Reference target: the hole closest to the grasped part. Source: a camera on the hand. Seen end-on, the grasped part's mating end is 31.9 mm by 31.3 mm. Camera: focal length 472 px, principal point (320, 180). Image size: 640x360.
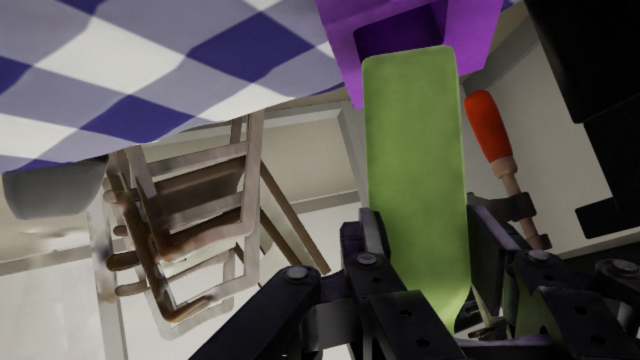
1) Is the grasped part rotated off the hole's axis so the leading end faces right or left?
Right
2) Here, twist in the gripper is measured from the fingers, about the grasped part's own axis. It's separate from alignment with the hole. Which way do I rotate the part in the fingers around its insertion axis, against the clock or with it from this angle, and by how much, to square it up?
With the clock, 19°
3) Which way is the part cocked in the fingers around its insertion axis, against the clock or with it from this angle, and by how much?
Against the clock, 19°
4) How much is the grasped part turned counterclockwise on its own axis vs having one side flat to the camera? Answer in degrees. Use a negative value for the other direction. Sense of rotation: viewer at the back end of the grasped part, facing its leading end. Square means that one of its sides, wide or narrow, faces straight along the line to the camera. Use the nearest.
7
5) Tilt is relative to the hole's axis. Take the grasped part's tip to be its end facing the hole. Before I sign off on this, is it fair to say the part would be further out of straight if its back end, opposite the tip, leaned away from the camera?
Yes
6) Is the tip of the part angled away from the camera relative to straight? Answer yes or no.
no
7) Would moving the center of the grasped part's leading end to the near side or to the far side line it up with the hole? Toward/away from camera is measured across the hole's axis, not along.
Far side
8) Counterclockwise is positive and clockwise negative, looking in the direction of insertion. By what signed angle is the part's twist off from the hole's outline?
+9°
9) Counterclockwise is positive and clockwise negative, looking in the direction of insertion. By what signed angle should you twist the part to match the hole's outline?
-9°
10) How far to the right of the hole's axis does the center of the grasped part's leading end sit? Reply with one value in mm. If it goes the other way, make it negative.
0.7
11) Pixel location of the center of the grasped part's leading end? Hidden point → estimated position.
(411, 62)
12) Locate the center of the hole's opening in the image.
(401, 37)
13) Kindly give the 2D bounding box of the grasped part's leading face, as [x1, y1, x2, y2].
[361, 41, 456, 78]
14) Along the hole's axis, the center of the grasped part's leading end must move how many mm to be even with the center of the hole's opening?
11.7 mm
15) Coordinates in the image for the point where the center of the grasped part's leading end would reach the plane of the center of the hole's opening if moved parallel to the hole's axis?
(402, 35)
